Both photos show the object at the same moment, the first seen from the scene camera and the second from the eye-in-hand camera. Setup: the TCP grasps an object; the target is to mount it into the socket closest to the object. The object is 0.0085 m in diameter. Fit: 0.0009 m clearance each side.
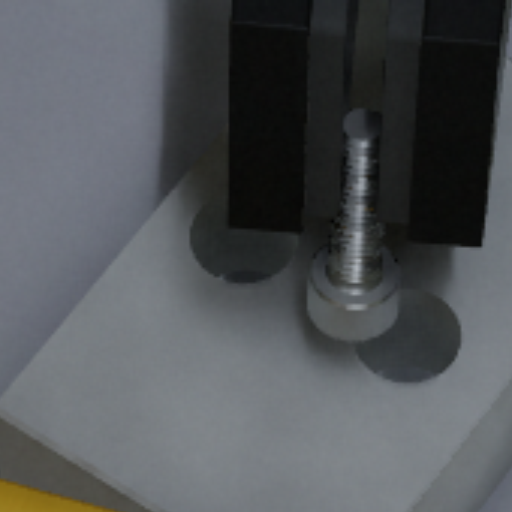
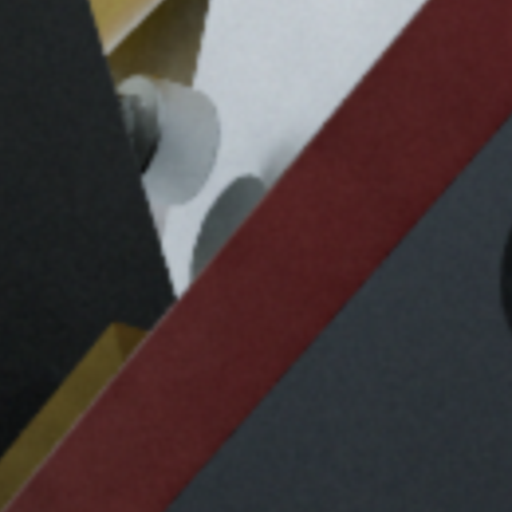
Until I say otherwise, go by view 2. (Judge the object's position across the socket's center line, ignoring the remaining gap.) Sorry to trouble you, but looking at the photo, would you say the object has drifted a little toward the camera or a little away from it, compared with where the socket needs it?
toward
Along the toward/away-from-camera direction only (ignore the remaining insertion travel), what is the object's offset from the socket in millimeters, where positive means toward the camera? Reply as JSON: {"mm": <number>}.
{"mm": 2.0}
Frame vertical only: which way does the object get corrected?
Toward the bottom
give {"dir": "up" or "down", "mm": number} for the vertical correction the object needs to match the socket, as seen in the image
{"dir": "down", "mm": 4.9}
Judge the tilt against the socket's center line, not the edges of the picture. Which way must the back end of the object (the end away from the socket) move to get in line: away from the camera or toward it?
Away from the camera
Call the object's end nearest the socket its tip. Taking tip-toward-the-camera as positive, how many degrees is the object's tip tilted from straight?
-7 degrees
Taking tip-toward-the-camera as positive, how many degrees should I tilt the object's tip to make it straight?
7 degrees
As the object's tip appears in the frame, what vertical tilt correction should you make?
Tip tilted down
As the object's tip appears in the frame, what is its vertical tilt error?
Tip tilted up
